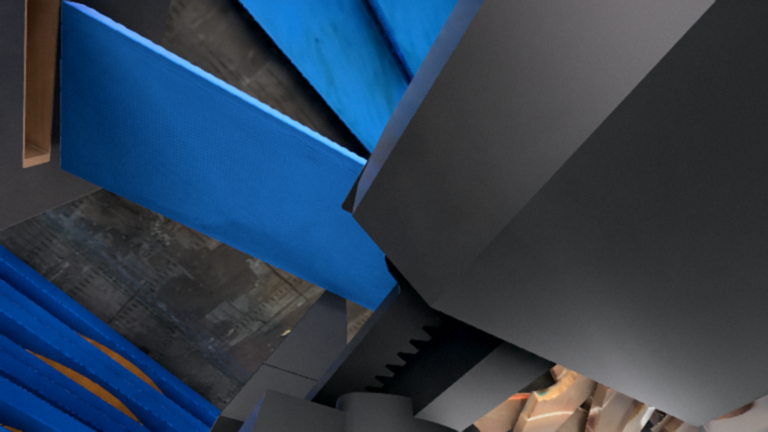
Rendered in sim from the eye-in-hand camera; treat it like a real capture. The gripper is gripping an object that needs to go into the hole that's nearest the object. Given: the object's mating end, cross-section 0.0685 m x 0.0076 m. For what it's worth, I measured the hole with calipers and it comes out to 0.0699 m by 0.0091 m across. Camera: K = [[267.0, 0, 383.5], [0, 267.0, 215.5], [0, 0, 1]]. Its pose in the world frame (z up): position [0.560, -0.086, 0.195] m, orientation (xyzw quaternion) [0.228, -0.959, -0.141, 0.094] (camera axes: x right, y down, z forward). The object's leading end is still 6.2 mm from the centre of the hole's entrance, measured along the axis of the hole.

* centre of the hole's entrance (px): (40, 78)
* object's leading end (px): (67, 92)
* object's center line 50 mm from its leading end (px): (198, 158)
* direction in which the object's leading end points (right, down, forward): [-0.85, -0.46, -0.26]
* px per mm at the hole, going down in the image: 2.8
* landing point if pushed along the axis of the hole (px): (49, 83)
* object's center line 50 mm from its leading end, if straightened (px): (198, 160)
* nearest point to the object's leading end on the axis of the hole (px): (59, 88)
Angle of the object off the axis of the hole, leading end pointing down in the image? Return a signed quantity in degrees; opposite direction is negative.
+1
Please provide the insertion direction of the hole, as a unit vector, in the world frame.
[1.00, -0.08, 0.00]
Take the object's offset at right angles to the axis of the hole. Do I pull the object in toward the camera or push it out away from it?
Pull it in toward the camera, 3.6 mm.
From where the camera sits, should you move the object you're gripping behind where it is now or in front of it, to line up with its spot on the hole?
In front
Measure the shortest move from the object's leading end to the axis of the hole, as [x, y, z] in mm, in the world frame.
[-0.1, -1.1, 3.5]
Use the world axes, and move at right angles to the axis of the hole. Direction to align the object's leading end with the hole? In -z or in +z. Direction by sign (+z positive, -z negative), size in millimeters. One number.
+3.5
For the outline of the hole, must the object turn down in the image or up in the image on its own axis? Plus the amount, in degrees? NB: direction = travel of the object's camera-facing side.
up, 1°
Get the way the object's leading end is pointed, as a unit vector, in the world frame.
[1.00, -0.06, 0.00]
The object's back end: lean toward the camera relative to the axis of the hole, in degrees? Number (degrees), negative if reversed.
+1
